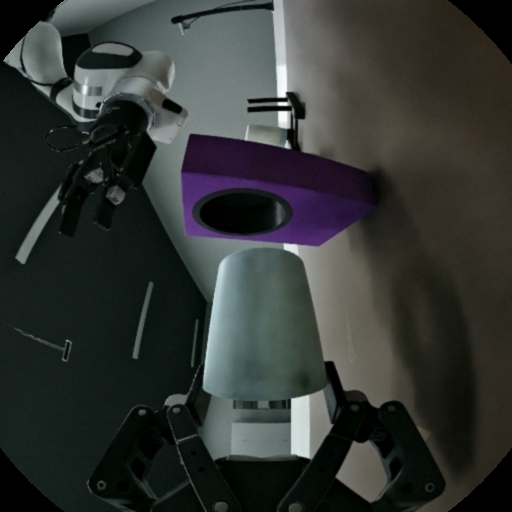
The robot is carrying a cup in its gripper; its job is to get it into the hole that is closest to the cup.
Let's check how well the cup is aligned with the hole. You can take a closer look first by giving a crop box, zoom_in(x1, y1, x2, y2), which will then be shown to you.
zoom_in(160, 110, 460, 410)
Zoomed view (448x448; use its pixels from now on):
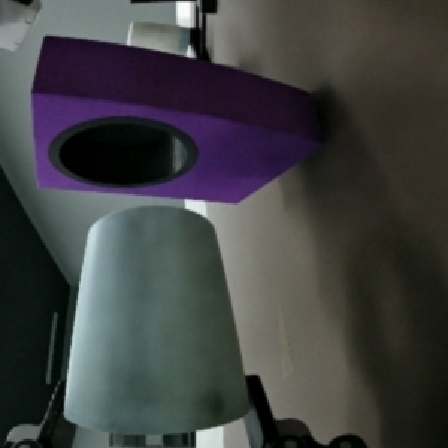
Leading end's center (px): [151, 227]
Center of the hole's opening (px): [123, 159]
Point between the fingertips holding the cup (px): [157, 383]
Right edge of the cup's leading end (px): [208, 226]
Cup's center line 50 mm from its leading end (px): [154, 337]
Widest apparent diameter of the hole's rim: 128 px
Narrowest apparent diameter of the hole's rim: 60 px
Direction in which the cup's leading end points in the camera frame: [-0.02, -0.92, 0.39]
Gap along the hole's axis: 35.7 mm
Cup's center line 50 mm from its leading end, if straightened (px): [154, 337]
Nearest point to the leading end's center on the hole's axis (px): [122, 228]
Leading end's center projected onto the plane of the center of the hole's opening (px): [150, 158]
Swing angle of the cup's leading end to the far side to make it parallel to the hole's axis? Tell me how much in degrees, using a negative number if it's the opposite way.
-6
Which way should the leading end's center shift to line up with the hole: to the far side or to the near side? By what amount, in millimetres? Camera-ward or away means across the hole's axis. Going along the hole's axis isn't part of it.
Far side, 0.6 mm
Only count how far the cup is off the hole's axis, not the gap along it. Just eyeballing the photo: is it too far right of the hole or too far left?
It's too far right.
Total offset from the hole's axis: 13.5 mm
